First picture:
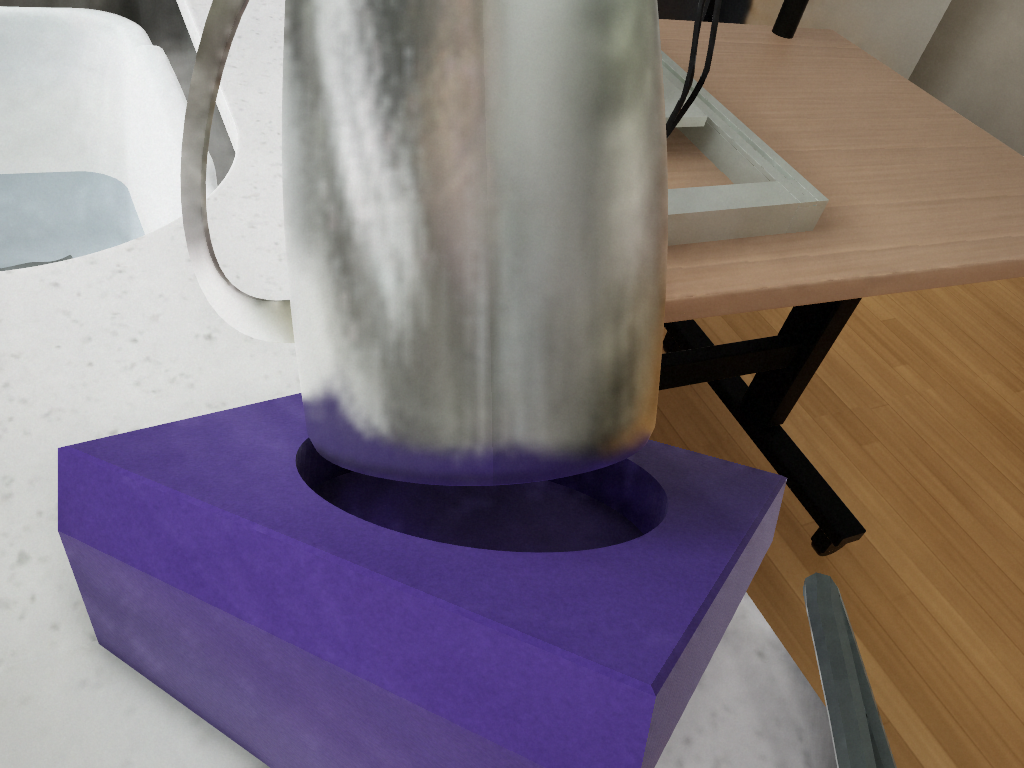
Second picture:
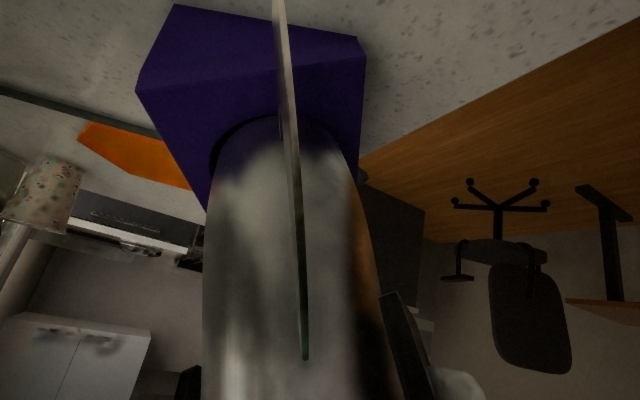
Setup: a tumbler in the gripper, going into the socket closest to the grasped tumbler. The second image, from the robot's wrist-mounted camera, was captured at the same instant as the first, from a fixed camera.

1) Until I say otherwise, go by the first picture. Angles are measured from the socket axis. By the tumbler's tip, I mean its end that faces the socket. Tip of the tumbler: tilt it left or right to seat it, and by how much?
Left by 9°
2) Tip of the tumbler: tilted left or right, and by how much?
Right by 9°
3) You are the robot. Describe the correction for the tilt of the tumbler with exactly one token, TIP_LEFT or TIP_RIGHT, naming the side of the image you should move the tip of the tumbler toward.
TIP_LEFT
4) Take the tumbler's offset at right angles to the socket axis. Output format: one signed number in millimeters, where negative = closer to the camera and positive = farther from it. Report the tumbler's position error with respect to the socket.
5.8
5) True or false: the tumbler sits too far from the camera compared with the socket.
True
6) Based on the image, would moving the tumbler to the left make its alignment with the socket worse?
Yes
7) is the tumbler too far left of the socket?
yes
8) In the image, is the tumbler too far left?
Yes
